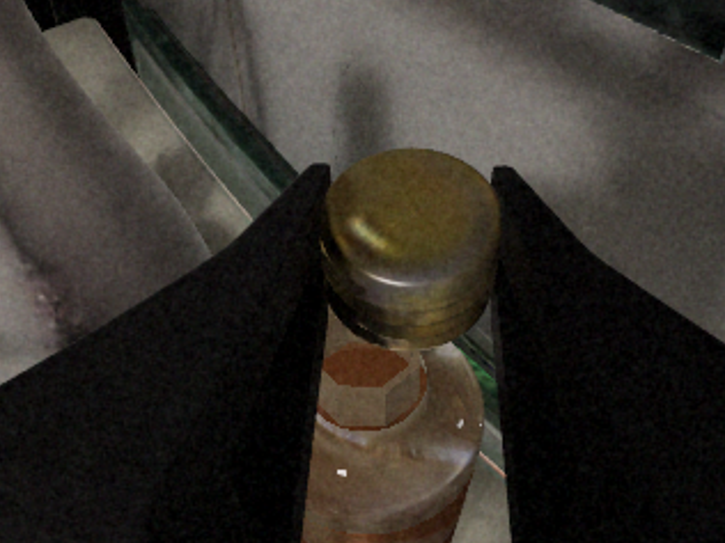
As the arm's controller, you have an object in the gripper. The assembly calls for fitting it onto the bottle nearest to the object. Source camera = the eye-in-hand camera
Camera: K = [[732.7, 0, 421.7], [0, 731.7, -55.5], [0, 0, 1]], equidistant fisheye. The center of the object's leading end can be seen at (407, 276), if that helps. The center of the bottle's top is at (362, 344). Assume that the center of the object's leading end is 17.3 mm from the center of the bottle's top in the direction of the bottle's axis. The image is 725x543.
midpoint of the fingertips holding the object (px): (410, 194)
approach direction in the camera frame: [-0.03, 0.87, 0.49]
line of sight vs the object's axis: 30 degrees
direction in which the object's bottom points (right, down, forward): [-0.04, 0.83, 0.55]
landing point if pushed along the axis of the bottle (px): (406, 331)
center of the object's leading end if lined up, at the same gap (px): (358, 289)
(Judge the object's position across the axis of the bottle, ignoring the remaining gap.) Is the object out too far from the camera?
Yes
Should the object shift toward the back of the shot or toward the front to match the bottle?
Toward the front
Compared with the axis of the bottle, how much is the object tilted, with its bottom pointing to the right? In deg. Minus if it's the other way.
0
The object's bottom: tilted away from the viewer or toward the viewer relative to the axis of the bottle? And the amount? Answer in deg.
away, 5 degrees
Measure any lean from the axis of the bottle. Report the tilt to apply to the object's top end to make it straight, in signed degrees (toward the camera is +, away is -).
-5°
